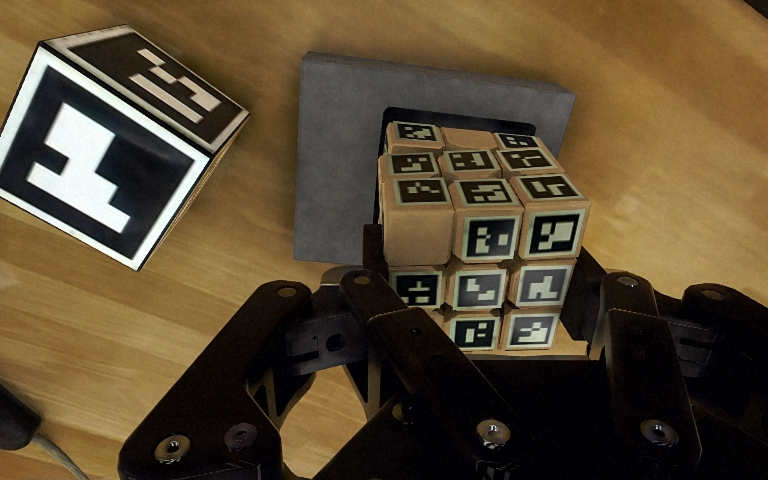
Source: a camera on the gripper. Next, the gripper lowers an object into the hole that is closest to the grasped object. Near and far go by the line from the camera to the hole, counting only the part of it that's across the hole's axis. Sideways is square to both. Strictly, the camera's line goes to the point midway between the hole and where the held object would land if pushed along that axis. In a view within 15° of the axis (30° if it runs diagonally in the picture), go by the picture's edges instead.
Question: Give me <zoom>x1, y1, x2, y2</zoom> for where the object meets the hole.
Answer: <zoom>300, 0, 600, 300</zoom>
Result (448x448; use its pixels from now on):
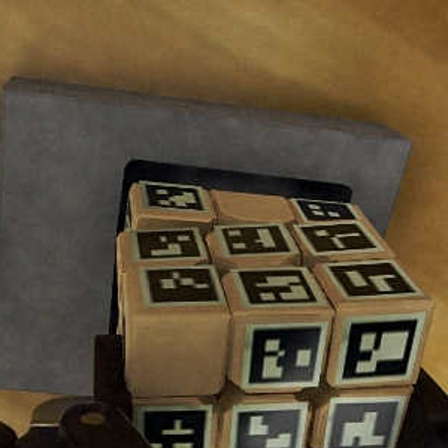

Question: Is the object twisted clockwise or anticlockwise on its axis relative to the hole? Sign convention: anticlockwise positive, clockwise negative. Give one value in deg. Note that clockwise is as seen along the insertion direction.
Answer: 1

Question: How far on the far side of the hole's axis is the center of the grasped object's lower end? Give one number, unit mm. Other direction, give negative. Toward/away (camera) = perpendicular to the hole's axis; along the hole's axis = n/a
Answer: -0.9

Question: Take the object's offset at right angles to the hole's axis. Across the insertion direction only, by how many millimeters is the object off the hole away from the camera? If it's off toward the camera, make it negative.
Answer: -0.9 mm

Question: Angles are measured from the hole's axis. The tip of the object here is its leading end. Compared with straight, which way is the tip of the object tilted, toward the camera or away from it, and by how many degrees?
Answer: Toward the camera, 6°

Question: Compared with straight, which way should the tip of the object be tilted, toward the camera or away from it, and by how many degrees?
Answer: Away from the camera, 6°

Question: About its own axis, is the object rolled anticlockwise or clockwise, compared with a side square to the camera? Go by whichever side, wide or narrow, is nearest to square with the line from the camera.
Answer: clockwise

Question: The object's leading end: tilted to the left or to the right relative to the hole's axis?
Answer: right

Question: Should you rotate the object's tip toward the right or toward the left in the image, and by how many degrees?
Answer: Toward the left, 3°

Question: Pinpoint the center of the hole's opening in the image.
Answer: (221, 280)

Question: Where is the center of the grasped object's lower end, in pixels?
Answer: (226, 291)

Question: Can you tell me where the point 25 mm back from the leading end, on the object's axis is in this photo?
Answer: (239, 345)

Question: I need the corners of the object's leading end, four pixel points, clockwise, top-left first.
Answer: (130, 178), (363, 201), (305, 385), (108, 369)

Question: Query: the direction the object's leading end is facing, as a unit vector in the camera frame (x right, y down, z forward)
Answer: [-0.01, -0.58, 0.82]

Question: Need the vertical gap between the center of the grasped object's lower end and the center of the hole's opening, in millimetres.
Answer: 9.9 mm

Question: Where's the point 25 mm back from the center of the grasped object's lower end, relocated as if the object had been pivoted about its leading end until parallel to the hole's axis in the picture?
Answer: (242, 334)

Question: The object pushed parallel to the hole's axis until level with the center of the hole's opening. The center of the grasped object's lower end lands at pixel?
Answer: (220, 277)

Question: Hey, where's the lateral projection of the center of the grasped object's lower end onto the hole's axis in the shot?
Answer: (226, 295)
